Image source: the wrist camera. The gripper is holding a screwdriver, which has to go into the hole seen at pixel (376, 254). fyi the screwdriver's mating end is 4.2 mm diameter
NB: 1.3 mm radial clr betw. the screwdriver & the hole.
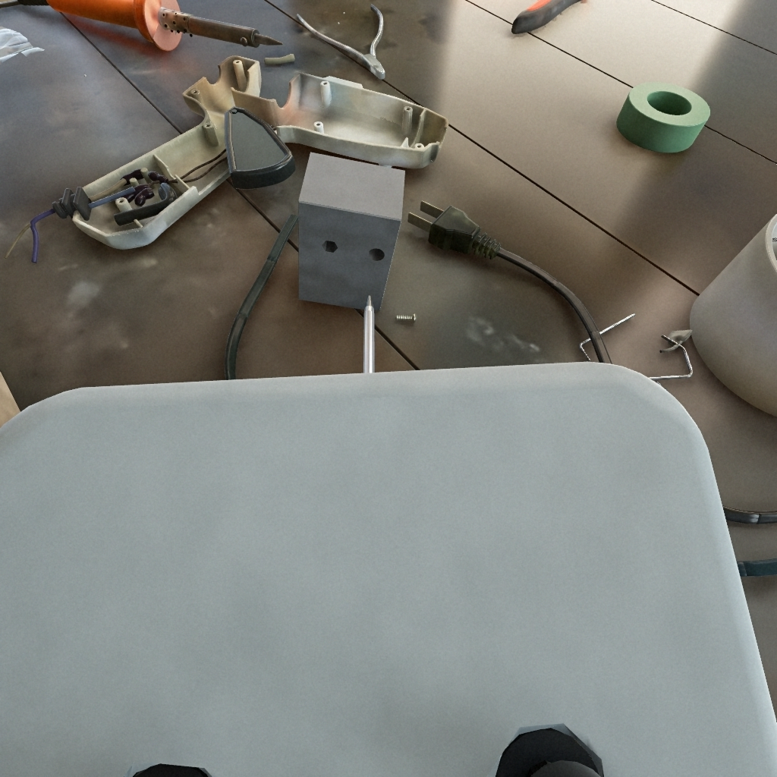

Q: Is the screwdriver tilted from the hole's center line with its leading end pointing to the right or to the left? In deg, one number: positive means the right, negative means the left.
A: -5
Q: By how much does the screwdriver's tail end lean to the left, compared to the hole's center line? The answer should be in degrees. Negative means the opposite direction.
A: -5
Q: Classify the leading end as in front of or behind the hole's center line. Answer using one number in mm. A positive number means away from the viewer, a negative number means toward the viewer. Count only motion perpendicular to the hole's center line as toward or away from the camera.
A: 9.8
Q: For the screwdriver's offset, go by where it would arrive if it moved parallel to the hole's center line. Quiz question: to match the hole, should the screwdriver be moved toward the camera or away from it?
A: Toward it
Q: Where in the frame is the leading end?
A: (369, 296)
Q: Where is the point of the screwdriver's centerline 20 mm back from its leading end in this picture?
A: (369, 334)
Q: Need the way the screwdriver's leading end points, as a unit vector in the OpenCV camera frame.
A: [-0.02, -0.87, 0.49]
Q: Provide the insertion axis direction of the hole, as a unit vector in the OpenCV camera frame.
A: [0.06, -0.86, 0.51]
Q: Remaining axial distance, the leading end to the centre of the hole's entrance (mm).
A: 14.6 mm
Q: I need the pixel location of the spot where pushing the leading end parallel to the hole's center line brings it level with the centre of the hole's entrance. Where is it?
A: (371, 270)
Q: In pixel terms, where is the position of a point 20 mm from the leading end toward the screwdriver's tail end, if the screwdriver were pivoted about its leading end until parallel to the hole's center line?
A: (365, 333)
